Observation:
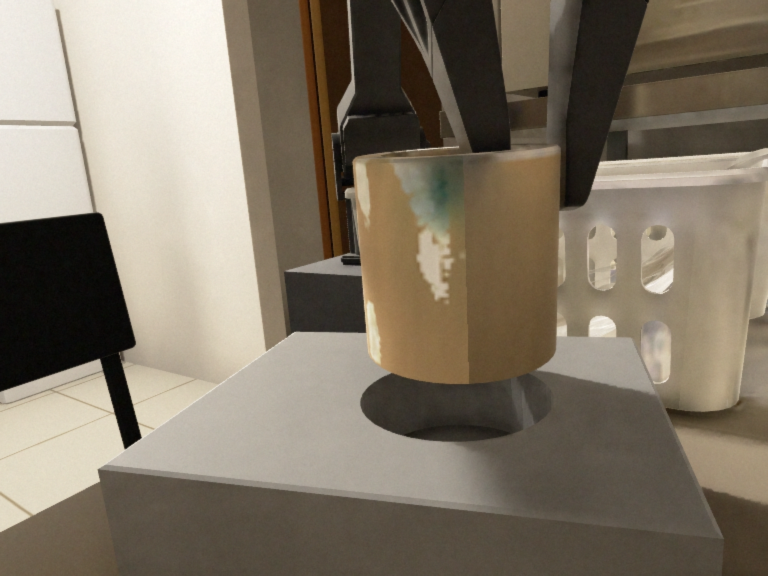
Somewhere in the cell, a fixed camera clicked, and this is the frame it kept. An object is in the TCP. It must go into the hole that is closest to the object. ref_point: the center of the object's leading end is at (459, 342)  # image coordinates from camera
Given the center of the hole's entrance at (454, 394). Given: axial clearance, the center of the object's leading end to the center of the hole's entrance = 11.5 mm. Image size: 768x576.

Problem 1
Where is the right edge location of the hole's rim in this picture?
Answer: (552, 392)

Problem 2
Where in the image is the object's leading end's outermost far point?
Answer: (457, 312)

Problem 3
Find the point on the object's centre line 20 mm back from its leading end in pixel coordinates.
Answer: (457, 251)

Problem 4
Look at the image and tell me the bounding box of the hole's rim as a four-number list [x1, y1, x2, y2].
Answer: [360, 361, 553, 441]

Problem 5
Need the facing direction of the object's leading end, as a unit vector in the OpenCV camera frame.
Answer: [0.07, 0.96, 0.28]

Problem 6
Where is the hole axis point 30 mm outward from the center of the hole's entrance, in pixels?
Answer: (447, 259)

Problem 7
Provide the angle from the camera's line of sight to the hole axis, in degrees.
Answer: 66 deg

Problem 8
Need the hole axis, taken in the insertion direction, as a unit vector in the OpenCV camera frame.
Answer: [0.07, 0.97, 0.22]

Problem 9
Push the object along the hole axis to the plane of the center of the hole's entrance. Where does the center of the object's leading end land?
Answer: (462, 391)

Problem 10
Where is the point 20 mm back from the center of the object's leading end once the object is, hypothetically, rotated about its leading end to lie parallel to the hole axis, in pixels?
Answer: (455, 250)

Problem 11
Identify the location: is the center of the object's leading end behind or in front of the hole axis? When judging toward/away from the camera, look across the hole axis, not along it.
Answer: behind

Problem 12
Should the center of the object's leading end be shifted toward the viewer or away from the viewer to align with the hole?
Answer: toward

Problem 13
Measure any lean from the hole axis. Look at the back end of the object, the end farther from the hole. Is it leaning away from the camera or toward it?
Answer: Toward it

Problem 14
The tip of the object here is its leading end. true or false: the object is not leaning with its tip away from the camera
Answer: false

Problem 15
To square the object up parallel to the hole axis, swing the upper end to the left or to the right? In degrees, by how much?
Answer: left, 1 deg

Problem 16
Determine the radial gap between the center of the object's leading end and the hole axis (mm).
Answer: 2.3 mm
